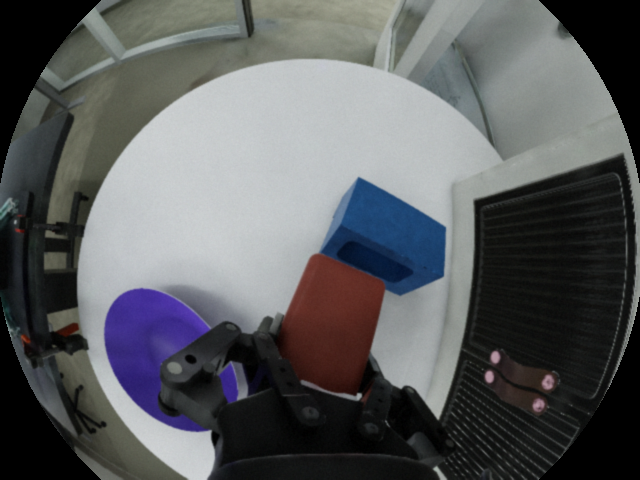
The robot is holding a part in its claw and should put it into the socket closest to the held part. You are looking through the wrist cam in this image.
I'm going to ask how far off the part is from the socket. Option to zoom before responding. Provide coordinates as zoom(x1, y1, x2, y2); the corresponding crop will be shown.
zoom(250, 170, 490, 410)
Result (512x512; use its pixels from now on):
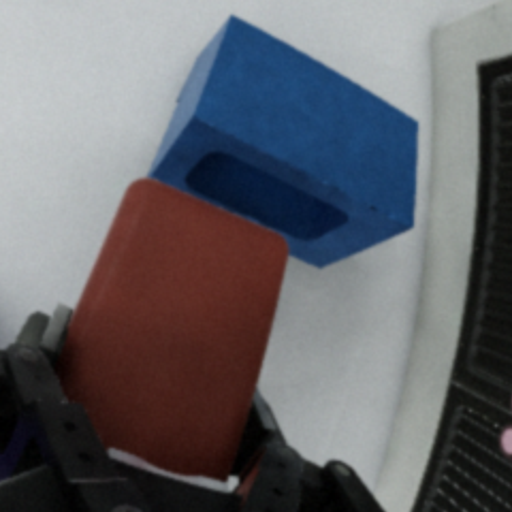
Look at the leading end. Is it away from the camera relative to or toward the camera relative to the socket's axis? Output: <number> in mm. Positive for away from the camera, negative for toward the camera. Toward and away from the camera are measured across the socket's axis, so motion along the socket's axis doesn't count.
-10.1
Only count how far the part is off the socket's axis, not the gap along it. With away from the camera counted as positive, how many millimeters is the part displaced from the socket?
-10.1 mm
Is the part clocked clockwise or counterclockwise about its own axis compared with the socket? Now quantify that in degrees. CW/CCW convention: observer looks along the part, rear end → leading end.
2.4° counterclockwise
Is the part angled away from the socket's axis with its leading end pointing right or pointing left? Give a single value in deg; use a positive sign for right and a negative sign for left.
-1.1
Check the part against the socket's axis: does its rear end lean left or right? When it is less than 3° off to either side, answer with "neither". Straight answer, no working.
neither
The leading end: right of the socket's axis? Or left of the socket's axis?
Left
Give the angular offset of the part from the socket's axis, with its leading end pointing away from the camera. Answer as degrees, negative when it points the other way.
2.2
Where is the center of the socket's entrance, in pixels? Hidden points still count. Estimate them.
[265, 200]
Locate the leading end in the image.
[204, 217]
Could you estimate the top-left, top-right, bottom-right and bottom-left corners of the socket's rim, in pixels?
[212, 145], [356, 217], [307, 243], [179, 183]
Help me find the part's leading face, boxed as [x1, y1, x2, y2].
[127, 170, 288, 255]
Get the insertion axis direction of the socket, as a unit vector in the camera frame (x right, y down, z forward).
[0.34, -0.79, 0.51]
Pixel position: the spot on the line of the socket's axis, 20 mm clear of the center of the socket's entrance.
[254, 243]
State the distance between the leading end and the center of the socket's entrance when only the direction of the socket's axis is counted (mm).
20.1
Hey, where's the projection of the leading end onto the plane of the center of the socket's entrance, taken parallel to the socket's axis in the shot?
[219, 174]
